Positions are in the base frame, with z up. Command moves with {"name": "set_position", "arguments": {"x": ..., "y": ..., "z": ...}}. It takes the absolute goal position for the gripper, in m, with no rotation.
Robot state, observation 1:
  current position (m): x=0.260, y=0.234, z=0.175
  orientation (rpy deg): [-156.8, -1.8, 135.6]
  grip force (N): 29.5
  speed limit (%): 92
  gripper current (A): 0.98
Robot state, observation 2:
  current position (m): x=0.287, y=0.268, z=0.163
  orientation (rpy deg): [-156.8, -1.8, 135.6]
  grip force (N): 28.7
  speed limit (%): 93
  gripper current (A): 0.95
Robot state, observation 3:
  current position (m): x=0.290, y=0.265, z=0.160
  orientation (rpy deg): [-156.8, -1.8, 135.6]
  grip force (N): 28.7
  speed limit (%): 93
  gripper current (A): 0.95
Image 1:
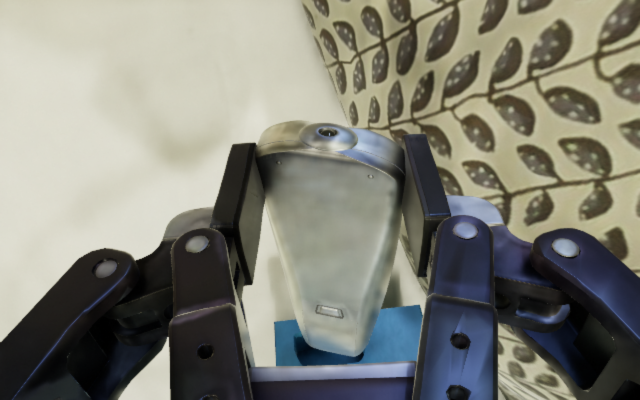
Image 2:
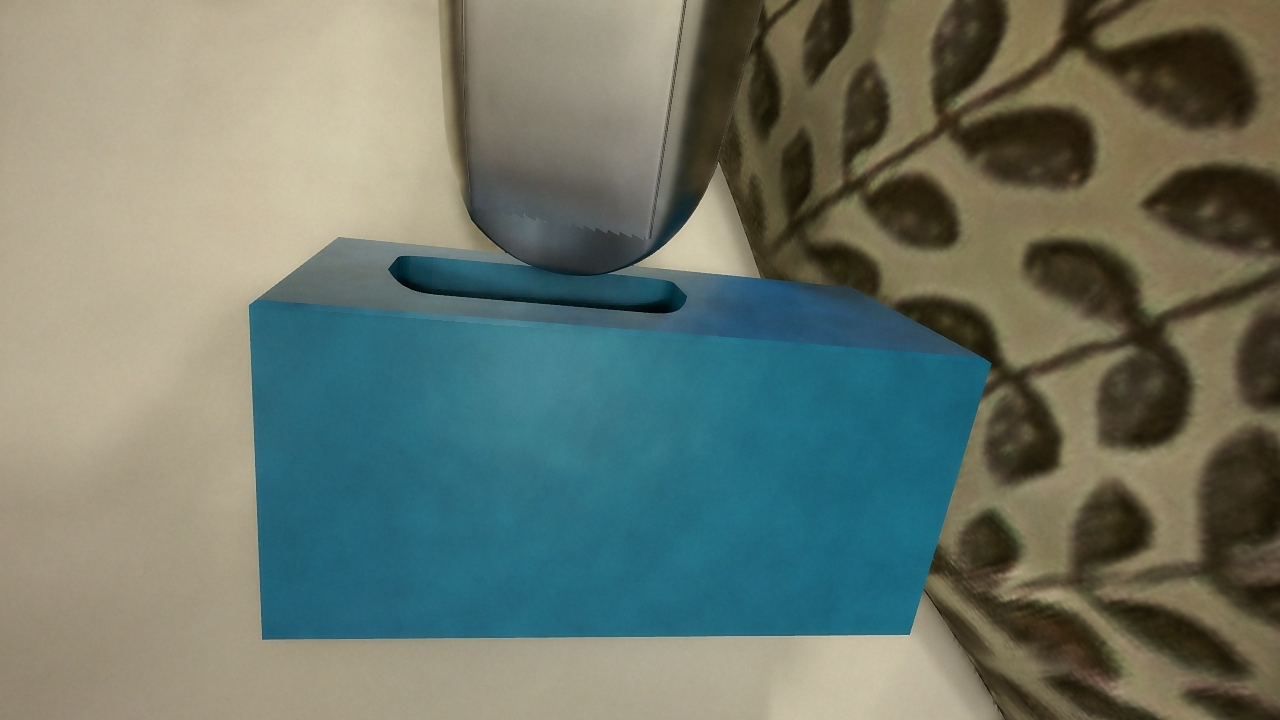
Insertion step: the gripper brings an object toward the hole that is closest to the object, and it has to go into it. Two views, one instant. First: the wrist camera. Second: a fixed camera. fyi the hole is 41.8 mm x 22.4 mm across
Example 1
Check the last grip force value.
28.7 N
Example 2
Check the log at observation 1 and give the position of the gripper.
x=0.260, y=0.234, z=0.175
